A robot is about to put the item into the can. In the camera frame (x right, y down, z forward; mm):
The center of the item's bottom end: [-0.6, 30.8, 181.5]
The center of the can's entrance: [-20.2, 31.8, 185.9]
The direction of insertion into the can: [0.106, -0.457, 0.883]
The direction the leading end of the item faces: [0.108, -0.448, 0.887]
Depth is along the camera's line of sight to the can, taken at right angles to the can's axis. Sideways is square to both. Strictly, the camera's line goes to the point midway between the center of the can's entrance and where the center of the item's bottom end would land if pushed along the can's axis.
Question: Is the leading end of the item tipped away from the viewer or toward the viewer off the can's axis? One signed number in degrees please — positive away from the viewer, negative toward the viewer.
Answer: 1
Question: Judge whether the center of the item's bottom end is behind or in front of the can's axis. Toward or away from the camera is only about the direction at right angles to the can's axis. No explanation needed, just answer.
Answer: in front
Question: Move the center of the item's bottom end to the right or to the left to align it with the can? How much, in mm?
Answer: 18.7 mm left
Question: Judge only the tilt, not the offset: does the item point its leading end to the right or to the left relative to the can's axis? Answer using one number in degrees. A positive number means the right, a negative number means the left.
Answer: 0
